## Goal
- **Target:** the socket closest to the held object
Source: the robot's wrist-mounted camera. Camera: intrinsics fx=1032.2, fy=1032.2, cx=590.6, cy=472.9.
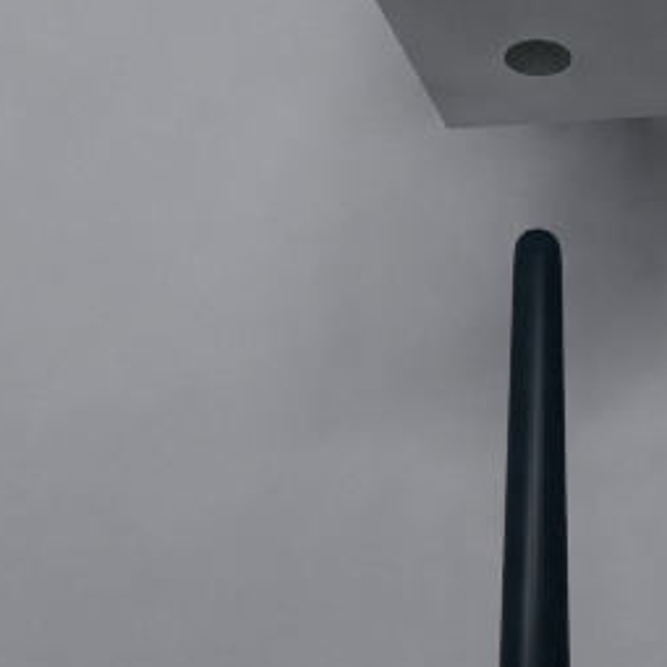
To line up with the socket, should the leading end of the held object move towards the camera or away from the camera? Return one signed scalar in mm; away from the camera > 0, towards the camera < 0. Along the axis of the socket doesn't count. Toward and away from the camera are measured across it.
-2

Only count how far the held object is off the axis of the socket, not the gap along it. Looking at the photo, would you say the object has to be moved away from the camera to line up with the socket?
No

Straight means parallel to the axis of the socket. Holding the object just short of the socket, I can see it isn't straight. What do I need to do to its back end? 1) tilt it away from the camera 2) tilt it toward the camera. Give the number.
1

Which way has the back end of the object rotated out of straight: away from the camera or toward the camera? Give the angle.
Toward the camera, 2°
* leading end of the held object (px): (537, 231)
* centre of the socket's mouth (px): (538, 58)
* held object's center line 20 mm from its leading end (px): (536, 441)
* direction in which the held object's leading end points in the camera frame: [0.00, -0.98, 0.18]
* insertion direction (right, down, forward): [-0.01, -0.99, 0.14]
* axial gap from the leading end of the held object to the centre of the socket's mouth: 16 mm
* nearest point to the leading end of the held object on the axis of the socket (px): (537, 221)
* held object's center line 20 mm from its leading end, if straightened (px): (537, 442)
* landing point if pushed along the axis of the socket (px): (537, 72)
